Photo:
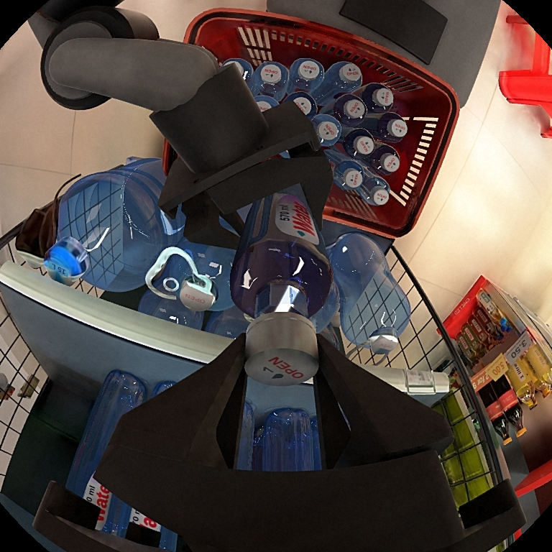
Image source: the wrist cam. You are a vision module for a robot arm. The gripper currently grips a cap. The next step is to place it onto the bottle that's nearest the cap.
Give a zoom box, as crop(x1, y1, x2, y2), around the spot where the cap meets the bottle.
crop(240, 280, 340, 380)
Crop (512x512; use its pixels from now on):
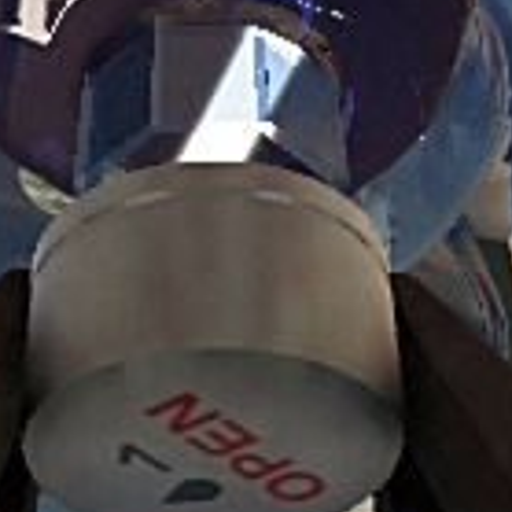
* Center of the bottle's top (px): [211, 222]
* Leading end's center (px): [210, 280]
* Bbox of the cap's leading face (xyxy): [33, 155, 386, 381]
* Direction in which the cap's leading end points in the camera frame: [0.00, -0.60, 0.80]
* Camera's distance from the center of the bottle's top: 11.7 cm
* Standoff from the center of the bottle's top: 5.4 mm
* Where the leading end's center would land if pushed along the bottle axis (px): [210, 237]
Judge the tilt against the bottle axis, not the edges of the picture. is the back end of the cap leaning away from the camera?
yes
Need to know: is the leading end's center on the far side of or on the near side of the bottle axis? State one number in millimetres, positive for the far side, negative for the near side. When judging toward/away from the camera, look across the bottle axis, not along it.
2.0
